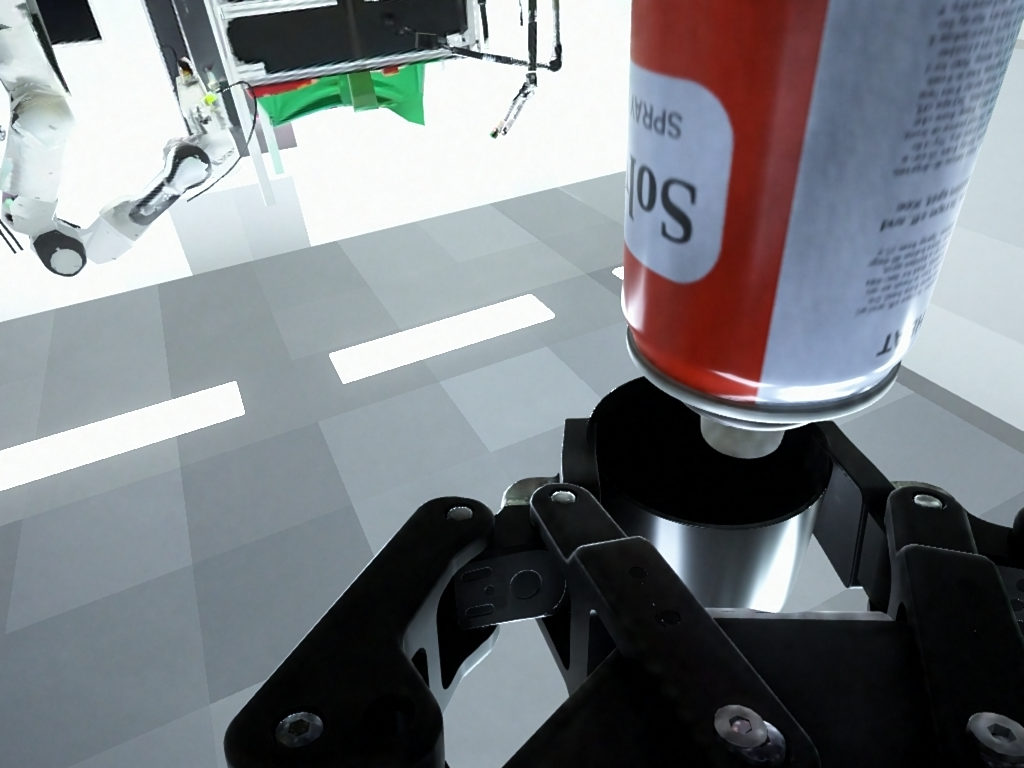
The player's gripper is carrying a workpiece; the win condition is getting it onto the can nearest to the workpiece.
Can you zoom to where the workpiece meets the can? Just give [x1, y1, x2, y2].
[470, 310, 900, 740]
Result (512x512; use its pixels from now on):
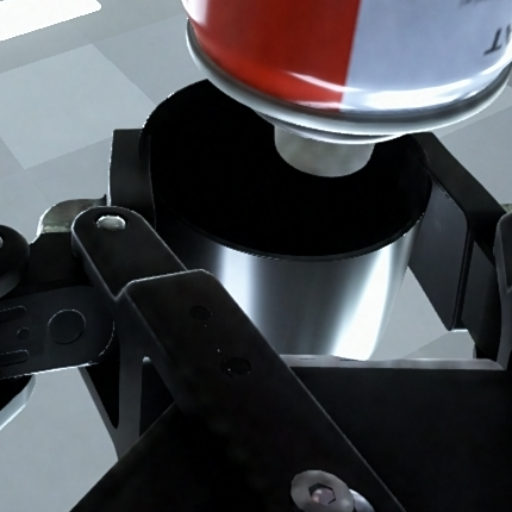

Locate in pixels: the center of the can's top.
(322, 148)

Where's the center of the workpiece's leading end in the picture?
(279, 151)

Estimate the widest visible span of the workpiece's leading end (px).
297

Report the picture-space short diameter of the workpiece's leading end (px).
184

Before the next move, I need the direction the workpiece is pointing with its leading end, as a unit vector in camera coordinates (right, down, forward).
[-0.05, -0.80, -0.59]

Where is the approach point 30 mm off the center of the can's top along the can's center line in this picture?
(302, 261)

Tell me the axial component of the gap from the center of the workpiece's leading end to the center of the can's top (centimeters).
0.23

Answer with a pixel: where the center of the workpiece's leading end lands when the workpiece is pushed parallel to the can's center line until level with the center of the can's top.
(281, 142)

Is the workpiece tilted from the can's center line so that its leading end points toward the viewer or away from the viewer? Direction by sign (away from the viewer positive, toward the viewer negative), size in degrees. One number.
0

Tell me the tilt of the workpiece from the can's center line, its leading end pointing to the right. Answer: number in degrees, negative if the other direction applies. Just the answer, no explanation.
1
